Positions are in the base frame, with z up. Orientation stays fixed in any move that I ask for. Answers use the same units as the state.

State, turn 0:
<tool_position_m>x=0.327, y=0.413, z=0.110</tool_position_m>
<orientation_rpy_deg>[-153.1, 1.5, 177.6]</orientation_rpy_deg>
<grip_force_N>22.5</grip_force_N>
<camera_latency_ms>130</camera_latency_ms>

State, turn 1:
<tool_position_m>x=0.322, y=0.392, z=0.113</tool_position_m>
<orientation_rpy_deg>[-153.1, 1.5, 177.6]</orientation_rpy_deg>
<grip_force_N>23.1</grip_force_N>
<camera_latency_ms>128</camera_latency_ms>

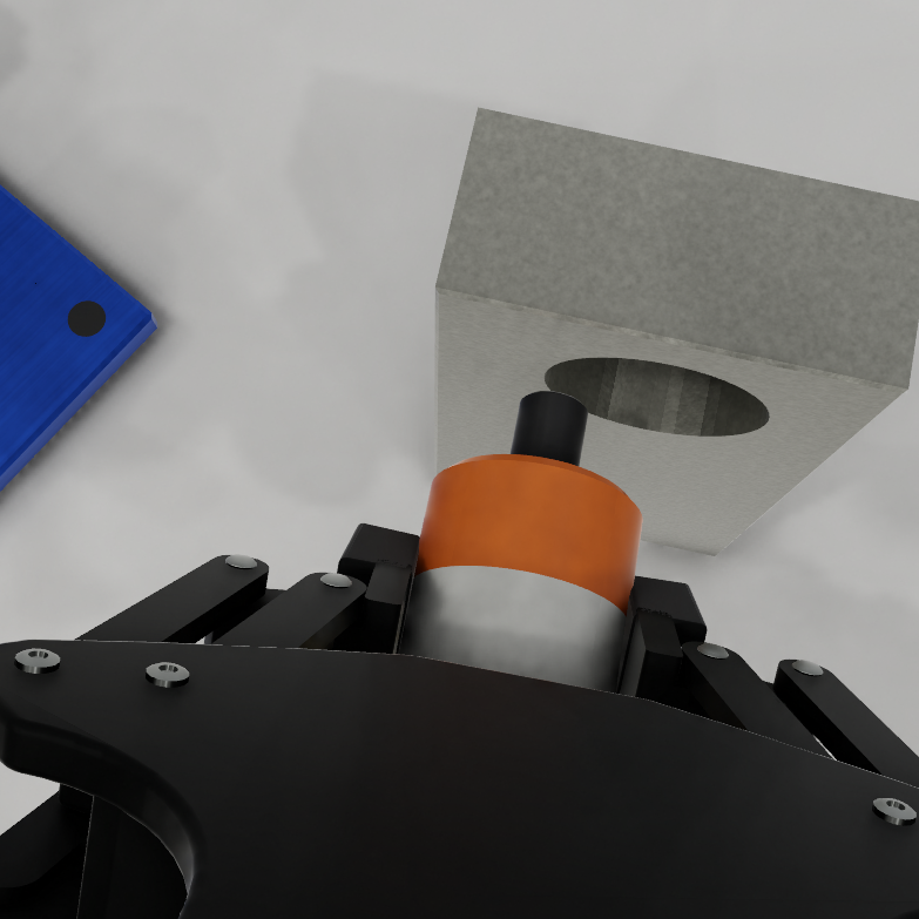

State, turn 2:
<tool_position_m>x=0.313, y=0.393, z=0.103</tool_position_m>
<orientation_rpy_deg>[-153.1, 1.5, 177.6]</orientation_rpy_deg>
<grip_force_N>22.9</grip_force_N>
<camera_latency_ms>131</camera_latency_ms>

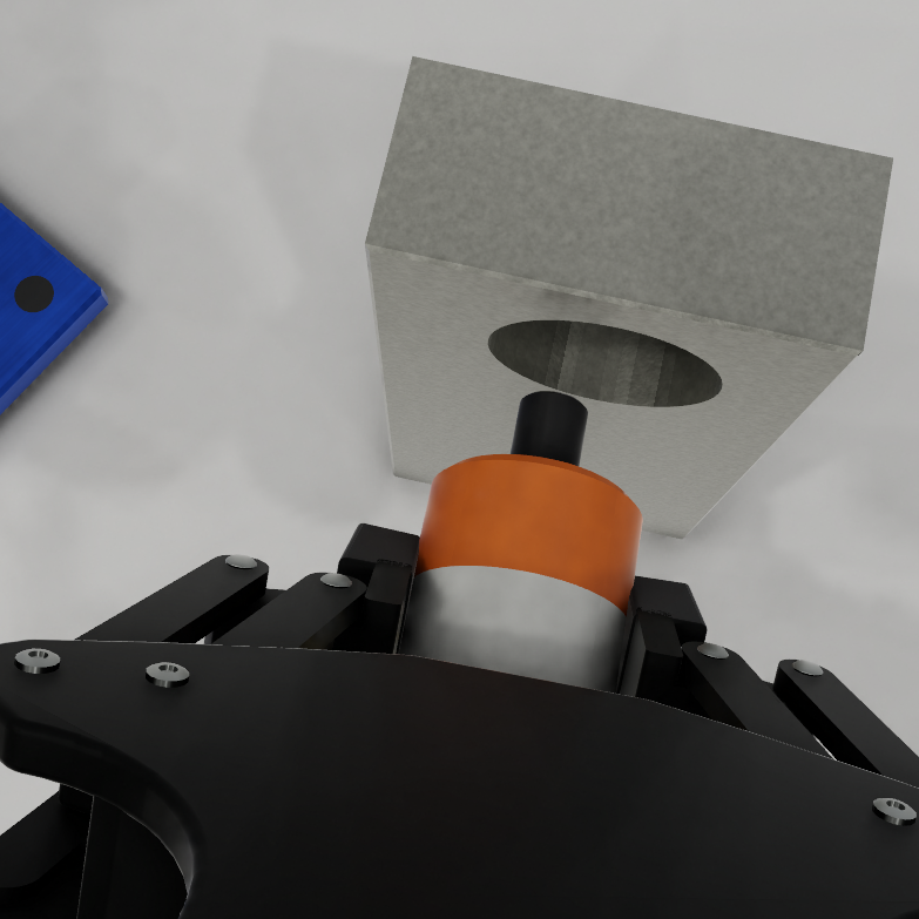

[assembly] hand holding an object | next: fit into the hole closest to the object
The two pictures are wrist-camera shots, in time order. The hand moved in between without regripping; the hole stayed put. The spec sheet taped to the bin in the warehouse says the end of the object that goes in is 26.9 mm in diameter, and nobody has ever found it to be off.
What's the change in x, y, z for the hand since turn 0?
x=-0.014, y=-0.020, z=-0.007
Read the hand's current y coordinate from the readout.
0.393
